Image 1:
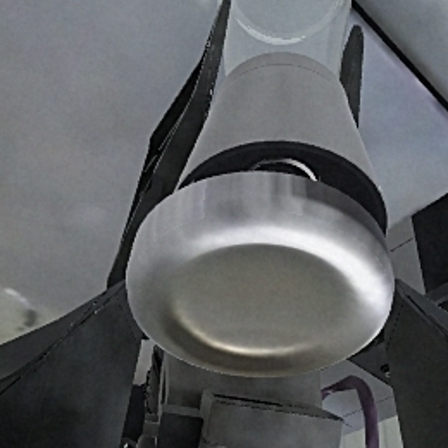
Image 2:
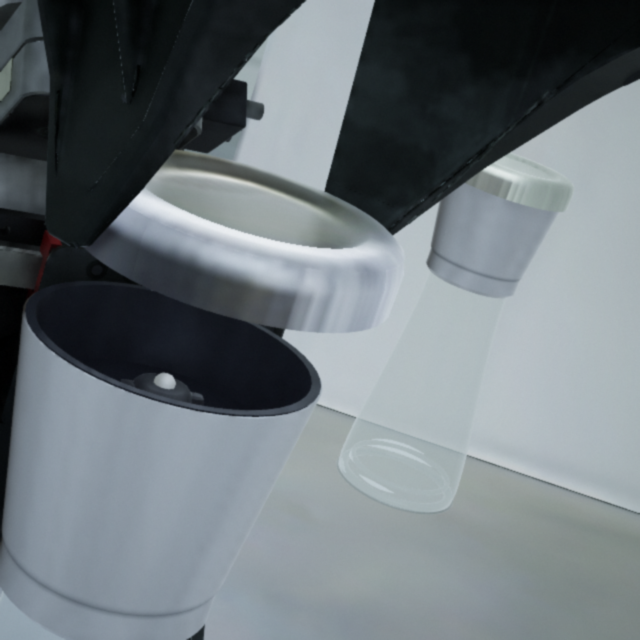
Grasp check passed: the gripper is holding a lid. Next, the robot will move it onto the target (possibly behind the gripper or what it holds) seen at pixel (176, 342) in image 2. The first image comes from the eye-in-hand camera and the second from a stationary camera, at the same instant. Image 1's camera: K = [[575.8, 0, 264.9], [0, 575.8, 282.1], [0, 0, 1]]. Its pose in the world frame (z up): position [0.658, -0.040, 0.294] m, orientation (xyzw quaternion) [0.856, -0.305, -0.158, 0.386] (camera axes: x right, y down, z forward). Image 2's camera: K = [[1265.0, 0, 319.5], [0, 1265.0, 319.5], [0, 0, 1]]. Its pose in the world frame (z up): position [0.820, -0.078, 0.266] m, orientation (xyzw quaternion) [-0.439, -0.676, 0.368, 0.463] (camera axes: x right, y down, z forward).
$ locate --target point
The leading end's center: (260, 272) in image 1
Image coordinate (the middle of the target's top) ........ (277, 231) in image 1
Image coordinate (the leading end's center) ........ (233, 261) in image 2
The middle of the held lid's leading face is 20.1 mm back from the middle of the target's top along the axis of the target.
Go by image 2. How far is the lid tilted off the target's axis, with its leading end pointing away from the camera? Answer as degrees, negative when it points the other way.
1

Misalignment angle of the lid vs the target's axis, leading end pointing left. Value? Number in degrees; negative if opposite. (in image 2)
-1
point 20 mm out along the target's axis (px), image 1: (276, 285)
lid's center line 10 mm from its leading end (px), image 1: (259, 303)
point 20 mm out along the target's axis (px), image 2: (204, 251)
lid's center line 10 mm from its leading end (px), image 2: (247, 214)
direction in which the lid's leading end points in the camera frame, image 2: [-0.29, 0.90, 0.31]
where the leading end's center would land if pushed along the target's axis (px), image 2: (205, 353)
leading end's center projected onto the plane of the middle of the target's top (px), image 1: (263, 218)
